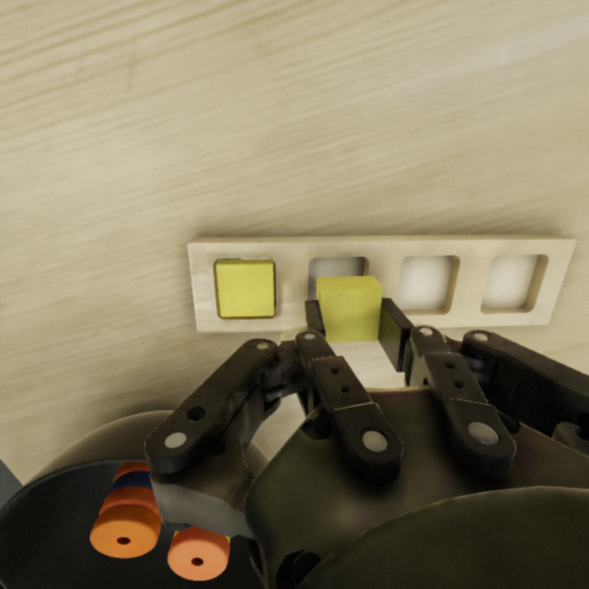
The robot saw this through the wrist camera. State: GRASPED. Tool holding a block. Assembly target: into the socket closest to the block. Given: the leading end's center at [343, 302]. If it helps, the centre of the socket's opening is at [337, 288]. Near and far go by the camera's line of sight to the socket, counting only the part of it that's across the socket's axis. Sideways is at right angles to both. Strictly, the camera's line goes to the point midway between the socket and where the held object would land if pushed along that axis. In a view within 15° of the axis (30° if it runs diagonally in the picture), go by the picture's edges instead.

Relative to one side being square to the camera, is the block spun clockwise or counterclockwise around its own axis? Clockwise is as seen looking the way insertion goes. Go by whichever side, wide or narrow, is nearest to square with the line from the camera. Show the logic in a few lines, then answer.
Across its leading end, its midline runs from [316, 303] to [371, 301]
Square to the camera, that would run from [318, 312] to [370, 291]
So it's rolled about 23° clockwise
Answer: Clockwise
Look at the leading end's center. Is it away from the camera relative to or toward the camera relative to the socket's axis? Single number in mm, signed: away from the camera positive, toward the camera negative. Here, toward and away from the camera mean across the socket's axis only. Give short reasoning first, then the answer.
Leading end at [343, 302], socket at [337, 288]
Gap along the axis ≈ 7.8 mm
Pushed straight in, it lands at [341, 296]
Its miss has a component of 8.9 px away from the camera
Scale that way ≈ 1.61 px/mm
Offset = 8.9 / 1.61 = 5.5 mm
Answer: +5.5
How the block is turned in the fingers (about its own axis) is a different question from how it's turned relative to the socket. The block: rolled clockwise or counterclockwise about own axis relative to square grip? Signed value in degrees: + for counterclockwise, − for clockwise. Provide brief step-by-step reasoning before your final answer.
Across its leading end, its midline runs from [316, 303] to [371, 301]
Square in the fingers, that would run from [316, 303] to [371, 300]
So it's rolled about 0°
Answer: 0
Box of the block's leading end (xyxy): [315, 274, 373, 327]
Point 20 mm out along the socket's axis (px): [344, 302]
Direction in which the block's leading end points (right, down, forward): [-0.04, -0.40, 0.92]
